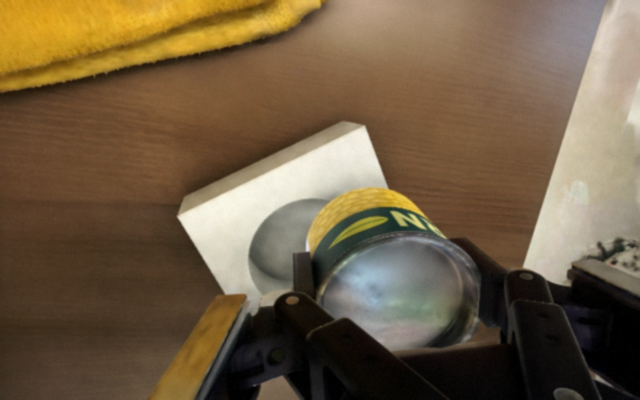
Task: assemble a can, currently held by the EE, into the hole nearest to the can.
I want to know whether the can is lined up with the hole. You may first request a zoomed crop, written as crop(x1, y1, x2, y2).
crop(180, 60, 520, 400)
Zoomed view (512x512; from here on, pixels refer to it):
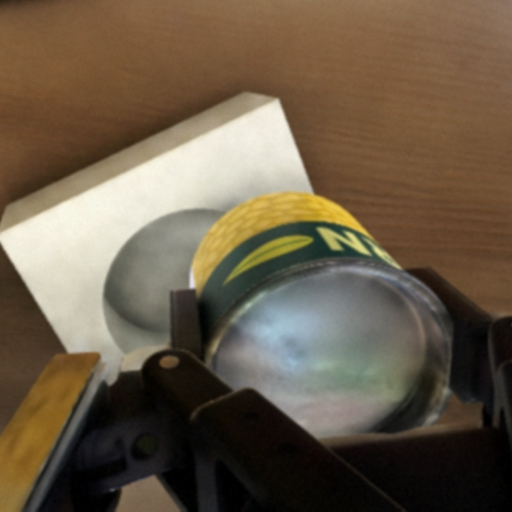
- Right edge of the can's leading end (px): (371, 276)
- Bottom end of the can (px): (282, 279)
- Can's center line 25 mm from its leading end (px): (299, 317)

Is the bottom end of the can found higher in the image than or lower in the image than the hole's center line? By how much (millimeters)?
8 mm higher

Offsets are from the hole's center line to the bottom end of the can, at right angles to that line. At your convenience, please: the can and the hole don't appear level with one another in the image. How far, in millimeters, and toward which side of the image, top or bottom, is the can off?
Toward the top, 8 mm
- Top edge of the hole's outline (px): (193, 208)
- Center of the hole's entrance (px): (194, 295)
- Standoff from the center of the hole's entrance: 12 mm

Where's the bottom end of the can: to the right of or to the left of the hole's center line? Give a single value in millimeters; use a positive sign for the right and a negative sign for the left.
+28

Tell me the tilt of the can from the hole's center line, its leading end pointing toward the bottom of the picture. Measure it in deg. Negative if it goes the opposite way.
-4

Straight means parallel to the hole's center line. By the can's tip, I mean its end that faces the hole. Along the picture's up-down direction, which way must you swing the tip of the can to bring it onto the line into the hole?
Downward
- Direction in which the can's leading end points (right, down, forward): [-0.09, -0.34, 0.94]

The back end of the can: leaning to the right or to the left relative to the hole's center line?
Left

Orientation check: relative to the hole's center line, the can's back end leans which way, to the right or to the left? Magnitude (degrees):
9° left
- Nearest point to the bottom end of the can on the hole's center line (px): (202, 310)

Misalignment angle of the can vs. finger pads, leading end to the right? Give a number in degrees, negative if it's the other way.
0
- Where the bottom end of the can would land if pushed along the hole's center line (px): (269, 266)
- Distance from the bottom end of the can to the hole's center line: 29 mm
